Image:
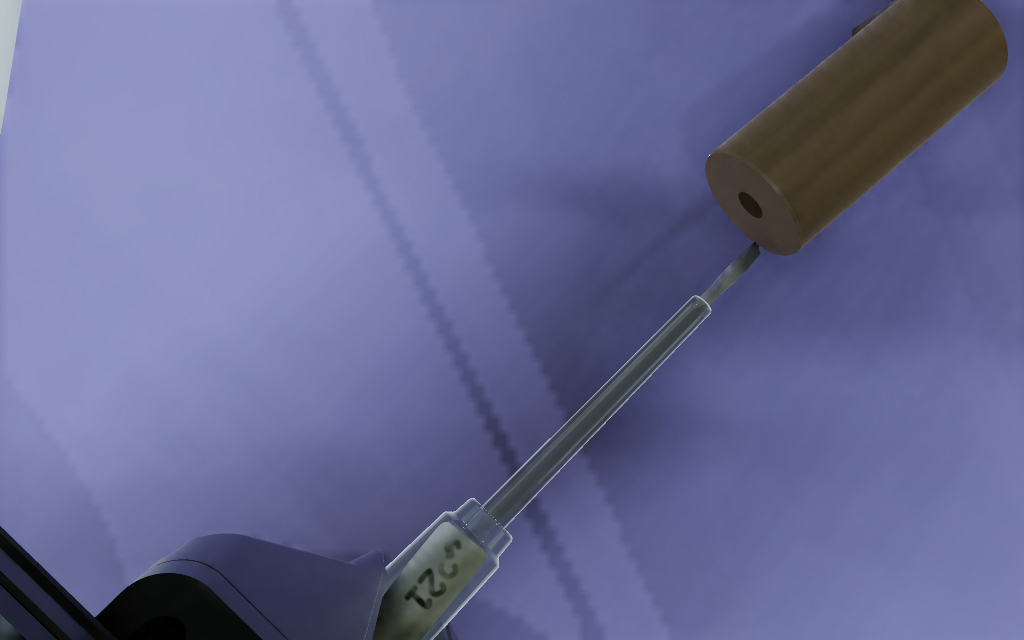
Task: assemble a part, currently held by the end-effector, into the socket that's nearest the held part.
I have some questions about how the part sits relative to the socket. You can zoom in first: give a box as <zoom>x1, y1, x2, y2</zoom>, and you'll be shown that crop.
<zoom>590, 130, 810, 350</zoom>
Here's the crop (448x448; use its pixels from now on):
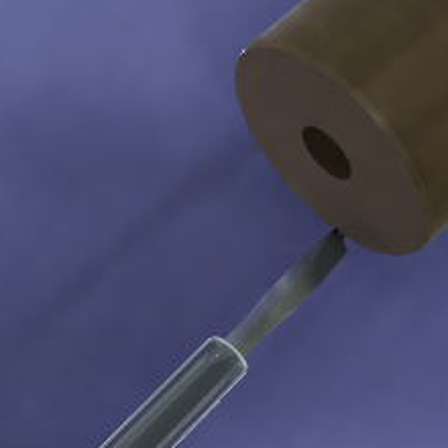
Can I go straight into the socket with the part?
No. Swing the part's tail end 5 degrees toward the top of the picture, pivoting on its leading end. Move the part 6 mm toward the top of the picture and 4 mm toward the viewer. Then slide it straight in.
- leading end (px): (341, 239)
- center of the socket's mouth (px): (326, 153)
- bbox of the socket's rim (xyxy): [302, 126, 351, 179]
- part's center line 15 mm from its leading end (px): (224, 358)
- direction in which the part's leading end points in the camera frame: [0.71, -0.69, 0.16]
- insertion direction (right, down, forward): [0.77, -0.63, 0.15]
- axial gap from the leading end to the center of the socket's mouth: 3 mm
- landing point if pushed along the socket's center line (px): (363, 220)
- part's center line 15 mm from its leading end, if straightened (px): (214, 347)
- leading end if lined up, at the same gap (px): (303, 172)
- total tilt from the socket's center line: 5 degrees
